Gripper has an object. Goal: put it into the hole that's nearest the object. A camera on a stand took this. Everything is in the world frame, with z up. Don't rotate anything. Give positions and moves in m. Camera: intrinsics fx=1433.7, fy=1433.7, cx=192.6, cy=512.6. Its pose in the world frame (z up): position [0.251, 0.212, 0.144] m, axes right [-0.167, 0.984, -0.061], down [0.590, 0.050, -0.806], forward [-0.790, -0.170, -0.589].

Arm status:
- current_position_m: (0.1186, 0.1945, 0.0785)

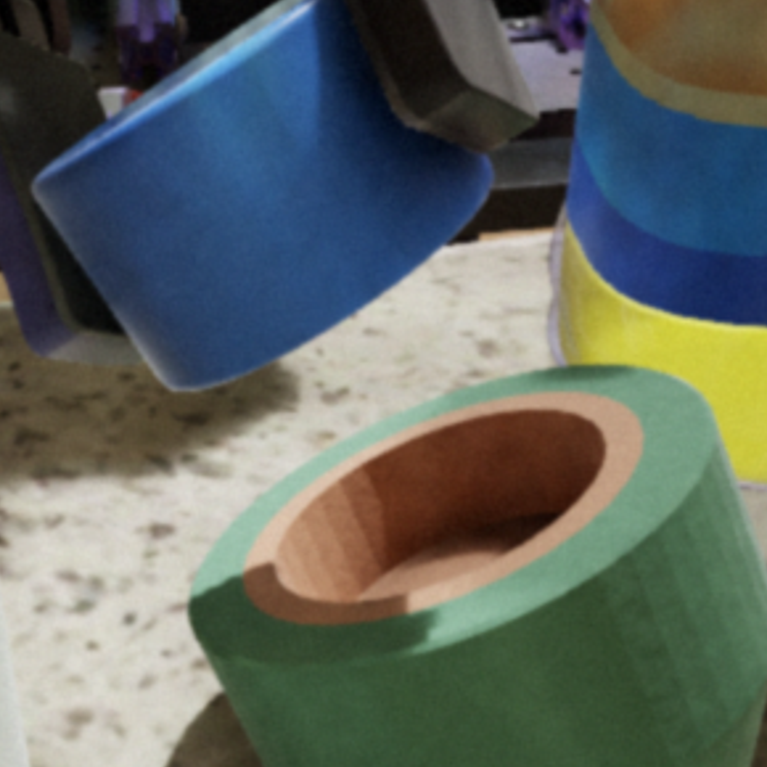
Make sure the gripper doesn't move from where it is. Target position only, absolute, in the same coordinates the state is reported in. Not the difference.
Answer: (0.1186, 0.1945, 0.0785)

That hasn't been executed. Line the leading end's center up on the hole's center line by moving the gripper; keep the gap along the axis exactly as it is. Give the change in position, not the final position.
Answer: (-0.0107, -0.0010, -0.0022)
